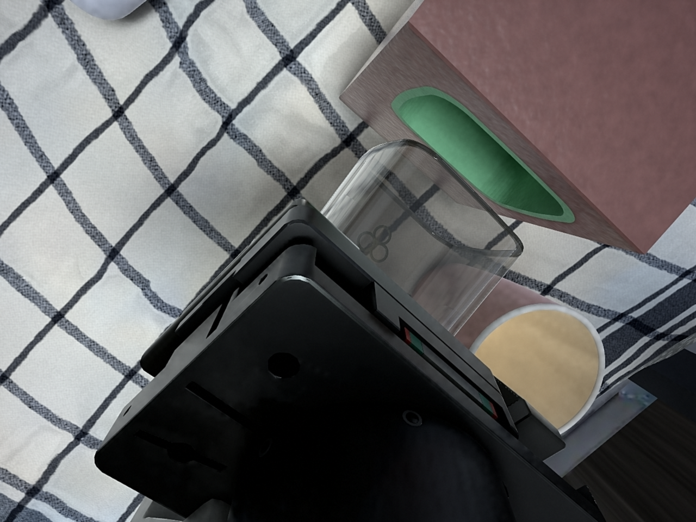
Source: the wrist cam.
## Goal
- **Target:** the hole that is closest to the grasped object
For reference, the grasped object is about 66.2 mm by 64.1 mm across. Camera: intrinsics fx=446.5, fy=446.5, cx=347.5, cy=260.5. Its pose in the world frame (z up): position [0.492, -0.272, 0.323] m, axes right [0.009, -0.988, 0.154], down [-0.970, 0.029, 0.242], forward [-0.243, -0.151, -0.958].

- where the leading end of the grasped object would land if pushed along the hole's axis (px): (472, 157)
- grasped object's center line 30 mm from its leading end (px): (390, 259)
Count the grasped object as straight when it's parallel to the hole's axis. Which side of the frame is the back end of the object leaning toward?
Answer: Right
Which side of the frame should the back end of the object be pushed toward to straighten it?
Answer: Left
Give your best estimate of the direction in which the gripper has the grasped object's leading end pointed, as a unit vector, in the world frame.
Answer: [0.73, -0.65, -0.21]
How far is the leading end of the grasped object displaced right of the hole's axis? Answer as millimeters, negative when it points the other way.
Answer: -0.5
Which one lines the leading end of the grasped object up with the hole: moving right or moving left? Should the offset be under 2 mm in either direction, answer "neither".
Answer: neither
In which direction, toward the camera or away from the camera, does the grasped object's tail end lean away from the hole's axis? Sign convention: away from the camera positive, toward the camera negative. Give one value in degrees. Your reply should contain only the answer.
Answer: -12
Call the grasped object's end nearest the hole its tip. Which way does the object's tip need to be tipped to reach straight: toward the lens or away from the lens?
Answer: Toward the lens, by 12°.
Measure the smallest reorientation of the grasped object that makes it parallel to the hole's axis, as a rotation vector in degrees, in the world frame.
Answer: [-8, -10, 3]
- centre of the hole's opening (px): (472, 158)
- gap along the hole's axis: 22.5 mm
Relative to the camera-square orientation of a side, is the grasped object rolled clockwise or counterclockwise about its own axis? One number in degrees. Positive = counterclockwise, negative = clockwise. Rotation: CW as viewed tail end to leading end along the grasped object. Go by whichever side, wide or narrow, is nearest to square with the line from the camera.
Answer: -21
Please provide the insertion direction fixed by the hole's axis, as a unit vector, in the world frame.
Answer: [0.78, -0.63, 0.00]
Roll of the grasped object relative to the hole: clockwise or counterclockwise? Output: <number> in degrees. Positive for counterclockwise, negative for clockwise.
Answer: -3
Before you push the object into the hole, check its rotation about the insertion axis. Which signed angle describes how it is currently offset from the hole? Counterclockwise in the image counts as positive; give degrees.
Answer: -3°
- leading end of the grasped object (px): (435, 201)
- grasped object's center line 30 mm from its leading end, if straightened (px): (388, 258)
